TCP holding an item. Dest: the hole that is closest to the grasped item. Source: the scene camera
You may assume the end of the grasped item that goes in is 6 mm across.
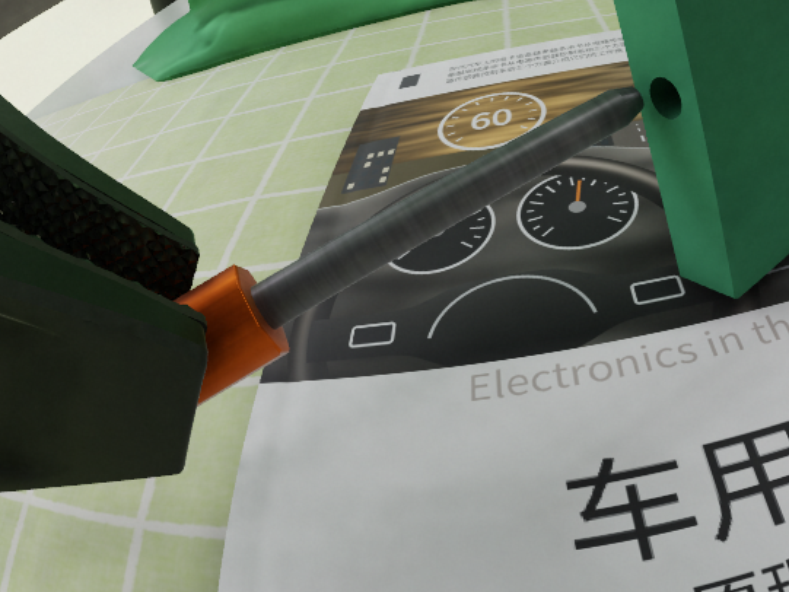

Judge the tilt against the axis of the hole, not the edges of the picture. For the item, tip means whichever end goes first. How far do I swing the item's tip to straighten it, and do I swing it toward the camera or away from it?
4°, away from the camera
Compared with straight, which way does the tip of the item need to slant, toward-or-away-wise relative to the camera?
Away from the camera
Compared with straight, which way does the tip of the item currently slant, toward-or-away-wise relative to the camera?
Toward the camera
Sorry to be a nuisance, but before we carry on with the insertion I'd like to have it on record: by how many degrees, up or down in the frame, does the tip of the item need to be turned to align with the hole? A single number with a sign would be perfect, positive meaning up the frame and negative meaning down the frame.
-2°
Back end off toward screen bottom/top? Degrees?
Toward screen bottom, 2°
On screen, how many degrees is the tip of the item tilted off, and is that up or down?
2°, up
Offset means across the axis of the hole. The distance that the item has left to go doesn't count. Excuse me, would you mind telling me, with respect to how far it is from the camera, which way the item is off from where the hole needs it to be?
Too far from the camera
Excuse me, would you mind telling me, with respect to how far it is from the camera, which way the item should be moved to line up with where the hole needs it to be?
Nearer the camera
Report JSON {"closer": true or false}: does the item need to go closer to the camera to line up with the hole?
{"closer": true}
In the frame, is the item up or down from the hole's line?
It's up from the line in the frame.
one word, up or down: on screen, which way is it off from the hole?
up
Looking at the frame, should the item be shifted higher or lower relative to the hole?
Lower
